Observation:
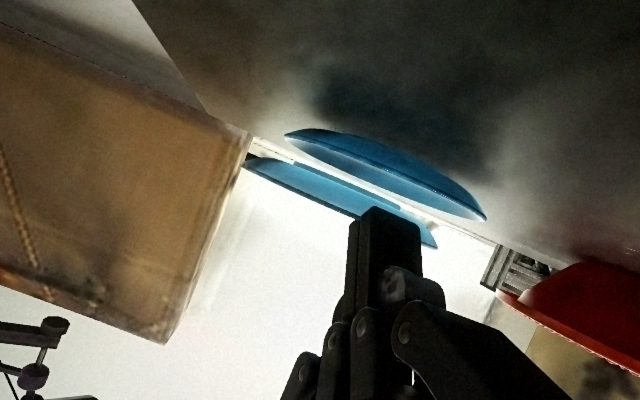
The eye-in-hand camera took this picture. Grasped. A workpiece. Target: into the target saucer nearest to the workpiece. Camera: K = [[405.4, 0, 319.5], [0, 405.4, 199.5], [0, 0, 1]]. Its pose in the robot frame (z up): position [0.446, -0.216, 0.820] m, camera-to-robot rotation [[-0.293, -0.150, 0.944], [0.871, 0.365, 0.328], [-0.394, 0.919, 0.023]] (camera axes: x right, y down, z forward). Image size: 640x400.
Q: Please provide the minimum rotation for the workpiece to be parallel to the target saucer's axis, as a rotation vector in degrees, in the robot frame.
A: [0, 0, 0]

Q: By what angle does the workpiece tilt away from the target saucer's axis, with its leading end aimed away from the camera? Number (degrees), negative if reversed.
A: -0.2

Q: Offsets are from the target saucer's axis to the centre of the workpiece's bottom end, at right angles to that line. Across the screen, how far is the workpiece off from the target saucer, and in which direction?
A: 14 mm to the left

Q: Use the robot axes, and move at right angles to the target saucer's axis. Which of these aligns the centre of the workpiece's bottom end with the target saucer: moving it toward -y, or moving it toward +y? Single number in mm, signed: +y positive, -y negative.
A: 12

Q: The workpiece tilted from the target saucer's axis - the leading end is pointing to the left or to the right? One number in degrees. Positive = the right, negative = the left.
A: 0.0

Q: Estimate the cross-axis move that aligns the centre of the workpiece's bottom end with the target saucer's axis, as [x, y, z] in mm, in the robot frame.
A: [-5.3, 12.4, 0.0]

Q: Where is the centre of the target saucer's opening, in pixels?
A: (380, 179)

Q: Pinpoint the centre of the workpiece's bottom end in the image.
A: (347, 183)

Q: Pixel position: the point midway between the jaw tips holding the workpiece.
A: (384, 223)

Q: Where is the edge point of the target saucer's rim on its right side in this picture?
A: (476, 220)

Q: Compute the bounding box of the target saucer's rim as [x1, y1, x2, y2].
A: [288, 138, 479, 220]

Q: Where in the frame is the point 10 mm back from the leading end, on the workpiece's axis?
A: (339, 203)

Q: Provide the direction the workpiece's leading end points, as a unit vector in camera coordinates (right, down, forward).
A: [0.39, -0.92, -0.03]

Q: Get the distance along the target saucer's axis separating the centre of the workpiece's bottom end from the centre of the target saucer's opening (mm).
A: 8

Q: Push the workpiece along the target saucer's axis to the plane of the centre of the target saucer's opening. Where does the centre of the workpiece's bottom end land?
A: (353, 168)

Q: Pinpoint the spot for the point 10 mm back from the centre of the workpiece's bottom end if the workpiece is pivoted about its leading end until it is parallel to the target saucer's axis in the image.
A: (339, 203)
